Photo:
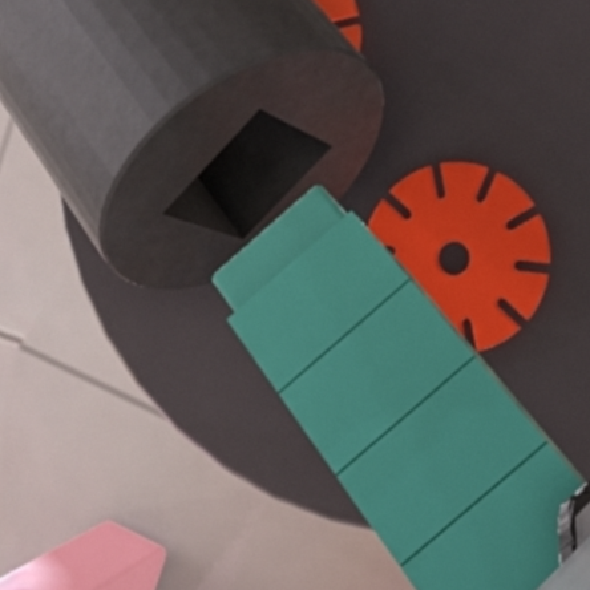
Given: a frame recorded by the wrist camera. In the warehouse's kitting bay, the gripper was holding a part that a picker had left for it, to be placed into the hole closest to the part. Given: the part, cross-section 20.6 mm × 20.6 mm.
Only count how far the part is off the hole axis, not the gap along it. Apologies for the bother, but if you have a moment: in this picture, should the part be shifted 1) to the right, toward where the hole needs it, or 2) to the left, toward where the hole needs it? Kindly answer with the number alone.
1
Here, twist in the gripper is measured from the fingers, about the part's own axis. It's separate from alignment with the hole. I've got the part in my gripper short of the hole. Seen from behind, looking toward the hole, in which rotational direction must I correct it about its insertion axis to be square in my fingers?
Counter-clockwise
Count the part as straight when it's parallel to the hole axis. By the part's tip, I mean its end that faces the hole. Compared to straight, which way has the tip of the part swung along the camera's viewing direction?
Away from the camera
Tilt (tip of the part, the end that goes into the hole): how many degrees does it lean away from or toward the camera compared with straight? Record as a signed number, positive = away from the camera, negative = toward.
7.2°
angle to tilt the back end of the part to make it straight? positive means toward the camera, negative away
-7.2°
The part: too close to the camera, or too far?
Too close
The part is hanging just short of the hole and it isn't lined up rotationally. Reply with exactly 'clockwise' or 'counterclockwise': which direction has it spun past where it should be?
clockwise
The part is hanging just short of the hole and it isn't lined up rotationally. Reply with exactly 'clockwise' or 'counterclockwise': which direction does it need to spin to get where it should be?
counterclockwise
